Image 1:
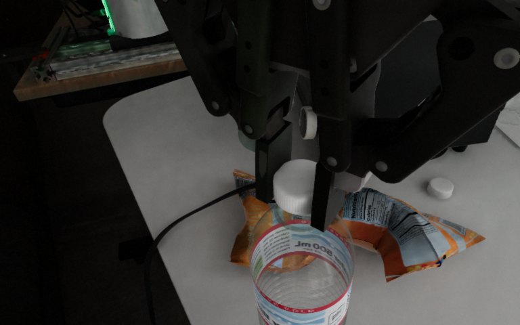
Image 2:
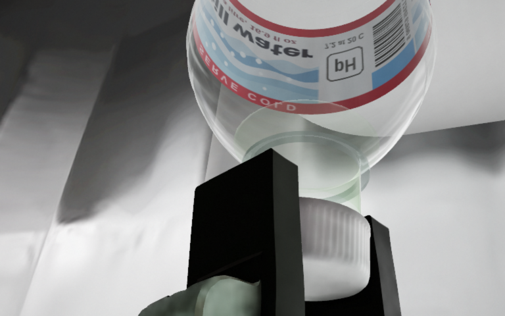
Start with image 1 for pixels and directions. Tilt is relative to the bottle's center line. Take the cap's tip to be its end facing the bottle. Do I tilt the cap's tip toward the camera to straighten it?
Yes.
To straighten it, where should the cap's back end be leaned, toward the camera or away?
It should be leaned away from the camera.
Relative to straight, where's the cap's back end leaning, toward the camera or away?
It's leaning toward the camera.
